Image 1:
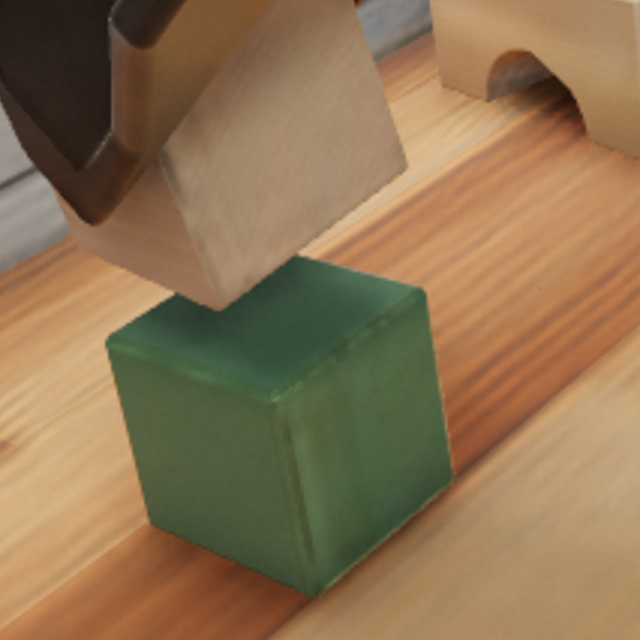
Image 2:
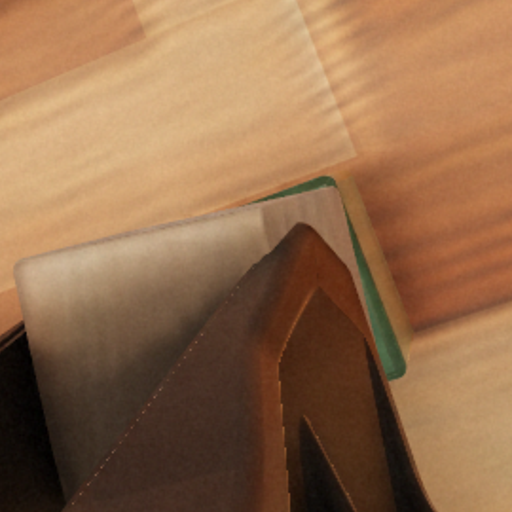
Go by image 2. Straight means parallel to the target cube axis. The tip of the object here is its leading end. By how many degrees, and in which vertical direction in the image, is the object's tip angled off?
2° up
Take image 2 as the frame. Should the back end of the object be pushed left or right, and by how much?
Right, 9°
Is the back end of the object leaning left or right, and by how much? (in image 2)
Left, 9°
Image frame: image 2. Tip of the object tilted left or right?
Right
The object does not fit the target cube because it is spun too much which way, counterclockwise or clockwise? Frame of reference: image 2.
clockwise
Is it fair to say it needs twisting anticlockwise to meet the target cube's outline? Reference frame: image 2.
Yes
